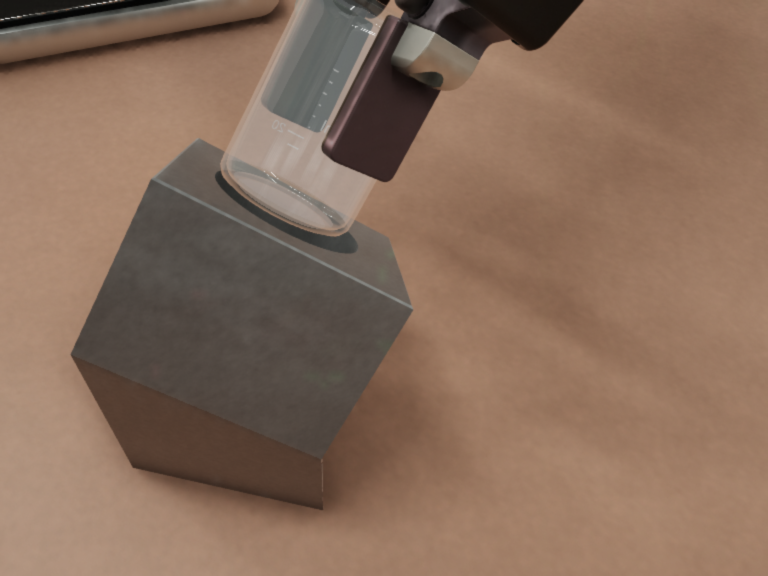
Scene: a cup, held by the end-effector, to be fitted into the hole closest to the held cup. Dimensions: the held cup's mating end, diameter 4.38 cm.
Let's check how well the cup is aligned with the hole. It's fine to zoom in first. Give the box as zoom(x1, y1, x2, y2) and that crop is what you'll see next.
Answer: zoom(110, 0, 550, 440)
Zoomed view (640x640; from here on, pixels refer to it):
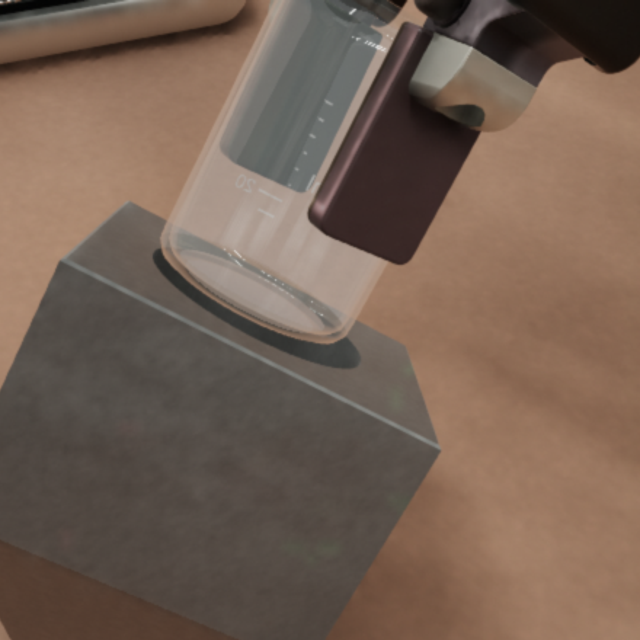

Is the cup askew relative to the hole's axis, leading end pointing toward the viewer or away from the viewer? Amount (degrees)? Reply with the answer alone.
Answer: Toward, 1°

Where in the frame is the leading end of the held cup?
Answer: (249, 297)

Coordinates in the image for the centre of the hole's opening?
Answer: (260, 306)

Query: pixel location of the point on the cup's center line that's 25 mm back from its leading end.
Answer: (305, 192)

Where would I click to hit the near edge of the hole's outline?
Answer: (246, 334)

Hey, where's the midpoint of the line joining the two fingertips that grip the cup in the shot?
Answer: (305, 205)

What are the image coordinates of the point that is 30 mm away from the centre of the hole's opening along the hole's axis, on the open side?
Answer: (327, 179)

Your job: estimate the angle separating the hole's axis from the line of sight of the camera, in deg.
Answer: 76°

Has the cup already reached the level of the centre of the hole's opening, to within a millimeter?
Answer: Yes

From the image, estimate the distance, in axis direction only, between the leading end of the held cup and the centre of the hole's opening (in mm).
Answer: 0.3 mm

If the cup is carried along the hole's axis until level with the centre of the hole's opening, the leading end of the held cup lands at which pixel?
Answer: (248, 298)

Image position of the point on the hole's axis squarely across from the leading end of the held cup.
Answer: (261, 305)
